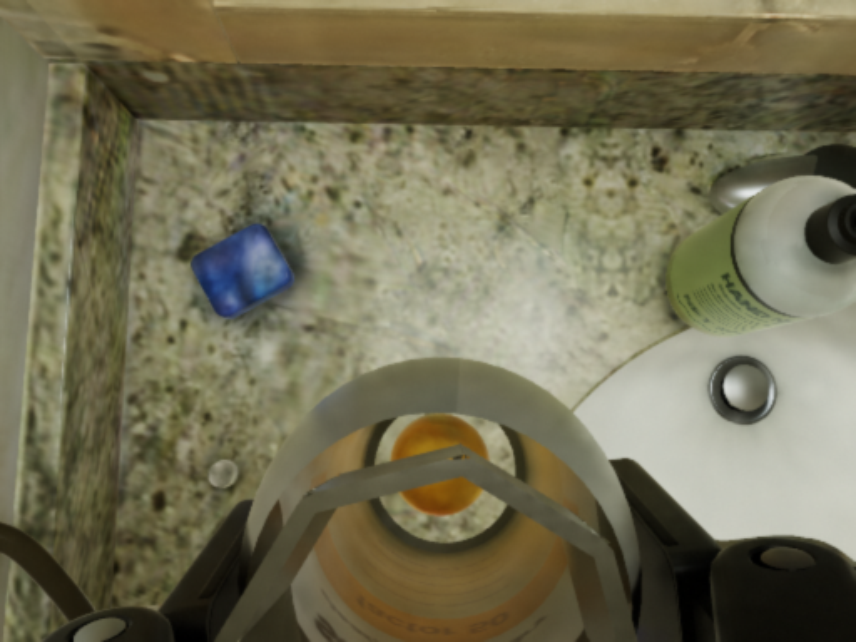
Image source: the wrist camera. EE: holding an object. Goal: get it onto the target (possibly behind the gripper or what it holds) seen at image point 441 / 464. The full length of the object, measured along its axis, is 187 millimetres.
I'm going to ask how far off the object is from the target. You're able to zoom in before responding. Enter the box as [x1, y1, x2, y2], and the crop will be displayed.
[350, 400, 580, 630]
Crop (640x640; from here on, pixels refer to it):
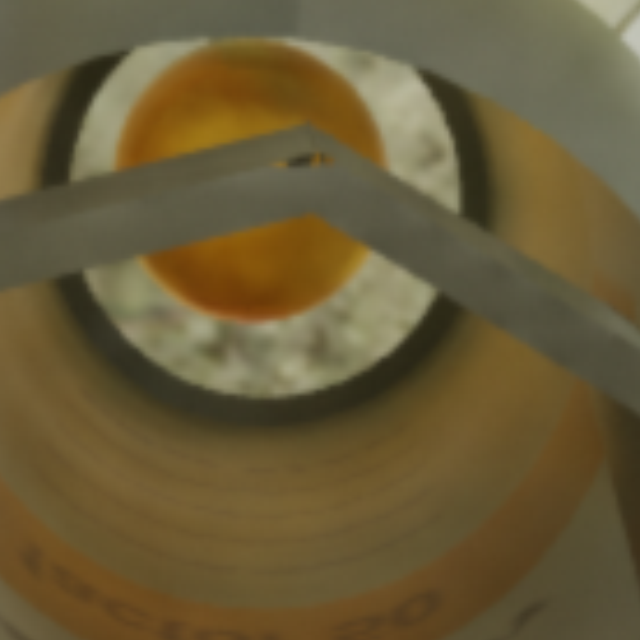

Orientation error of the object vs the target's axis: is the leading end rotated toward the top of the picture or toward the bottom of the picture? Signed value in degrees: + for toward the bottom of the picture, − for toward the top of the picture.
0

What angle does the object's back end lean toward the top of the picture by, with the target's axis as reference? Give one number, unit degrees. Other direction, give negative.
0
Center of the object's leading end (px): [264, 195]
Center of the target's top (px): [256, 179]
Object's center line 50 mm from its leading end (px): [261, 238]
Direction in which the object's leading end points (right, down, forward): [0.03, 0.12, 0.99]

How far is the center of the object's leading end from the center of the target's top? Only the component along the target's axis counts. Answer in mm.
Can't tell exactly from nearly end-on: roughly 0 to 24 mm. A side view would help.
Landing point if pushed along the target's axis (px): [256, 184]
